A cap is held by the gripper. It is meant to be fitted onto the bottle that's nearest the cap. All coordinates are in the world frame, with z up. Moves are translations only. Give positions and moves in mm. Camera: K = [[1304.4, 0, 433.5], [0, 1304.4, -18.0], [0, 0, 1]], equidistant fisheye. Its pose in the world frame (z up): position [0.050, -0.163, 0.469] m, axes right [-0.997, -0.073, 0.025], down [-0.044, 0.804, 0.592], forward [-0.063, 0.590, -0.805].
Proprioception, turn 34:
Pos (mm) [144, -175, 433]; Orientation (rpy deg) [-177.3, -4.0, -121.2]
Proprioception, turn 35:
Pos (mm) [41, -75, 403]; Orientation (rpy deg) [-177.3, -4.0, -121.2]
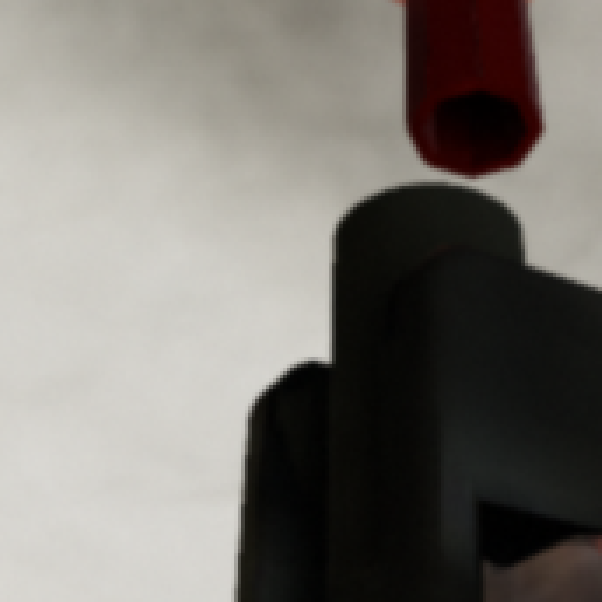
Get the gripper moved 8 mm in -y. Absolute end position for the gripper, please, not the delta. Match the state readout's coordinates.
[41, -83, 403]
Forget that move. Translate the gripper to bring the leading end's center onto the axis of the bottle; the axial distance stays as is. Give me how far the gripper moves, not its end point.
[-4, -5, 0]
